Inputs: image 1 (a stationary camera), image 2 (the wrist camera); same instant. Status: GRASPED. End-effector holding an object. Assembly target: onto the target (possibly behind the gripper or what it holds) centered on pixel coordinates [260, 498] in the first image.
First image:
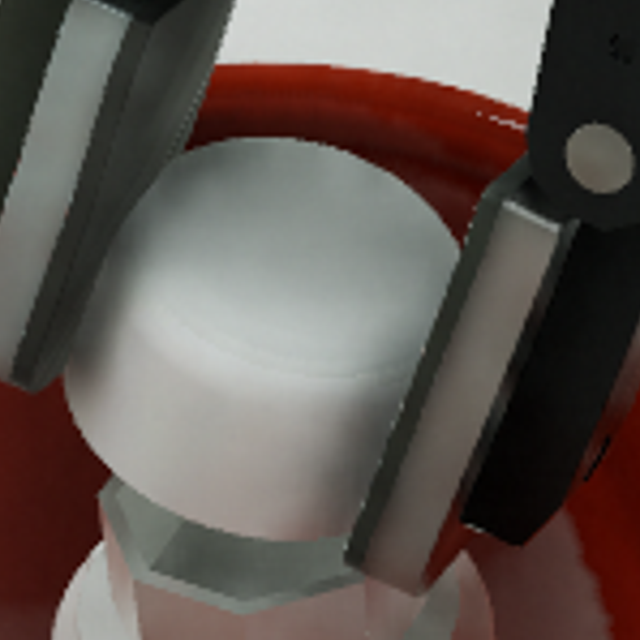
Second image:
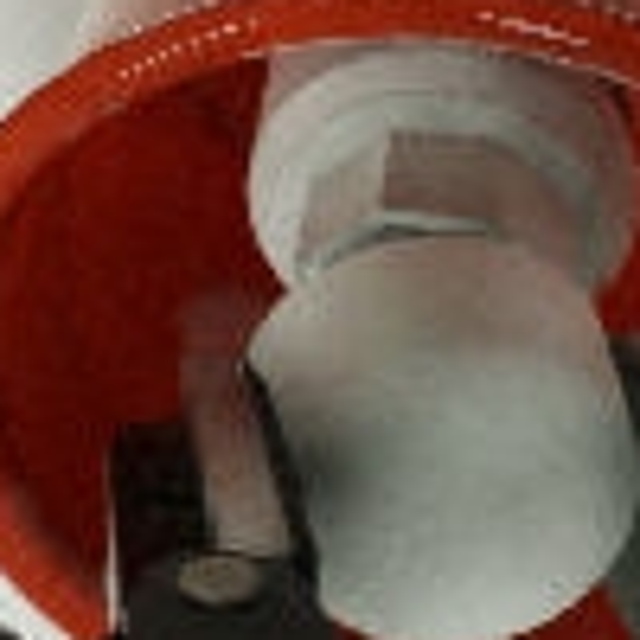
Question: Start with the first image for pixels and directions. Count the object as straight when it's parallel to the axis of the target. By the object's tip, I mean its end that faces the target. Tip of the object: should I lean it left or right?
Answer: Right.
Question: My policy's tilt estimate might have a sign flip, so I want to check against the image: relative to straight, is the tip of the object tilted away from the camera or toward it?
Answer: The tip is tilted away from the camera.
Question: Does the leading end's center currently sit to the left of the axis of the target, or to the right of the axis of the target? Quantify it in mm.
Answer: right, 0.7 mm
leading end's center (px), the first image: [258, 392]
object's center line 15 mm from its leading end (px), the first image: [296, 263]
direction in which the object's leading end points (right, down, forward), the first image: [-0.24, 0.70, 0.68]
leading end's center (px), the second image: [422, 394]
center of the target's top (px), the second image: [430, 324]
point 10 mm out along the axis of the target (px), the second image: [423, 401]
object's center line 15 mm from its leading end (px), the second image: [459, 511]
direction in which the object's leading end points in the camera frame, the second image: [-0.06, -0.46, 0.88]
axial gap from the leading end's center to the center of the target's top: 10.8 mm
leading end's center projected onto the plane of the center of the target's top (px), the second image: [430, 310]
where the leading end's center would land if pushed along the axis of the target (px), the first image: [267, 485]
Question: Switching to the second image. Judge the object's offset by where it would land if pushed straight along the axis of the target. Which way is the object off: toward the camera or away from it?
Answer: Toward the camera, 1.6 mm.
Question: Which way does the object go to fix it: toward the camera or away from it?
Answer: Away from the camera, 1.6 mm.
